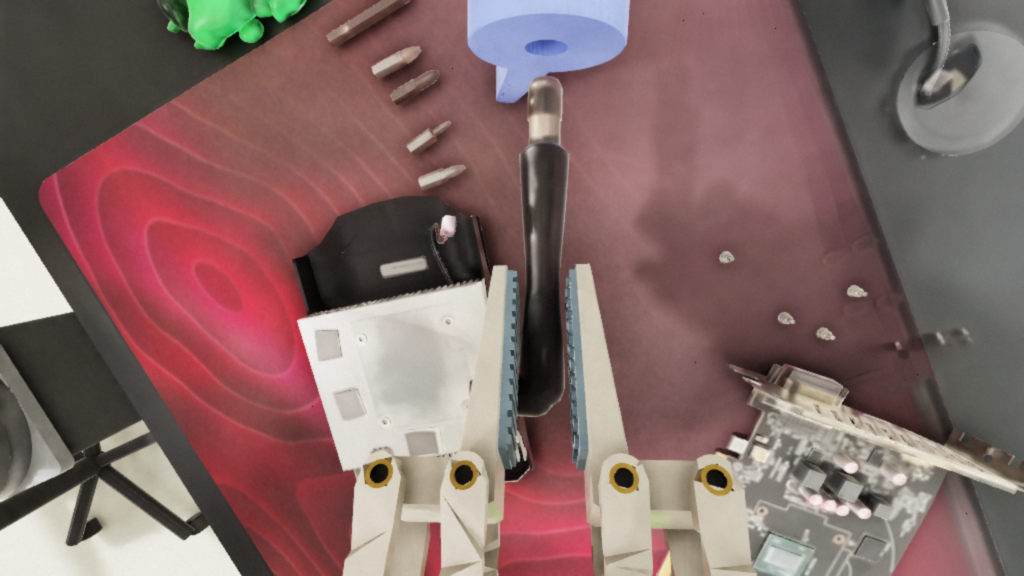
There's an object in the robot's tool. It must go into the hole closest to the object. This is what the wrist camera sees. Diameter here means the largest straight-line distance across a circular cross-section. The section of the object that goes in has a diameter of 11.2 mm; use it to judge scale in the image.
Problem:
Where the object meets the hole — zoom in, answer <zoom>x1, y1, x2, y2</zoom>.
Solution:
<zoom>430, 10, 680, 260</zoom>
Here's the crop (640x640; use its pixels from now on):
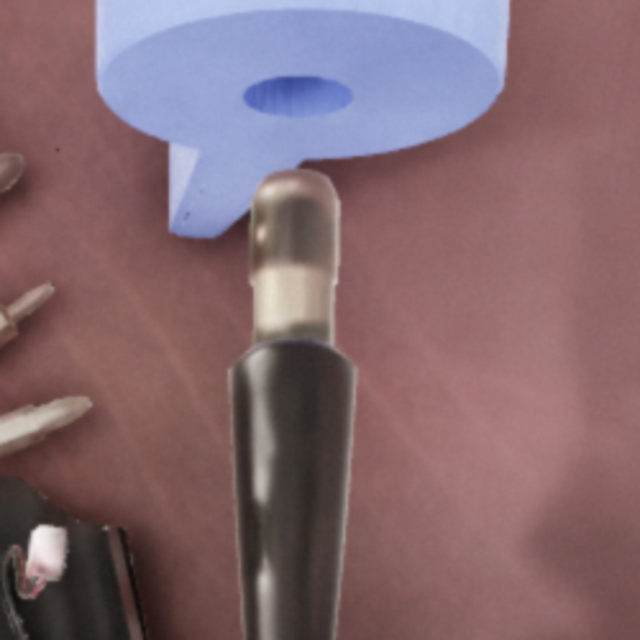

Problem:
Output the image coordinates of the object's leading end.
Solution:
[295, 185]

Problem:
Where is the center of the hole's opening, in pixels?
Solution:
[297, 97]

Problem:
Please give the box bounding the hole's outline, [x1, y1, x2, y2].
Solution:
[242, 75, 353, 116]

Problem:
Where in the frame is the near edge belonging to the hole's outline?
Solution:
[298, 75]

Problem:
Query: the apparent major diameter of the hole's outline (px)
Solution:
111

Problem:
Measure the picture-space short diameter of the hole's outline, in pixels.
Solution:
41

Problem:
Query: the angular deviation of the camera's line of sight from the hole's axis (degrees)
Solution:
71

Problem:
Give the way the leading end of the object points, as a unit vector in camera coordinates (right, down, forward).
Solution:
[0.02, -1.00, -0.01]

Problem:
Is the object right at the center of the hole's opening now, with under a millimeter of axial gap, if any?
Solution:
No

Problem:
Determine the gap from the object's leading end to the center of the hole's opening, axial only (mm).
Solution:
11.7

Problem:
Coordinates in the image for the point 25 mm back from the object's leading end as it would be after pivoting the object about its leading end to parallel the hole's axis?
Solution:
[288, 389]

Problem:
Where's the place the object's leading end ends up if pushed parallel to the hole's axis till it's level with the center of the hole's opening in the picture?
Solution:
[298, 85]

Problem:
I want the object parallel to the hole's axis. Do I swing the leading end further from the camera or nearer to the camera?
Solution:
Nearer

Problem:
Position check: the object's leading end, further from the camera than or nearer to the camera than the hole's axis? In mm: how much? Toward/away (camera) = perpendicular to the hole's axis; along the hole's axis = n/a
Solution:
3.9 mm nearer

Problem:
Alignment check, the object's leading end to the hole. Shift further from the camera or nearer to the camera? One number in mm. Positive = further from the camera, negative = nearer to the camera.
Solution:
+3.9
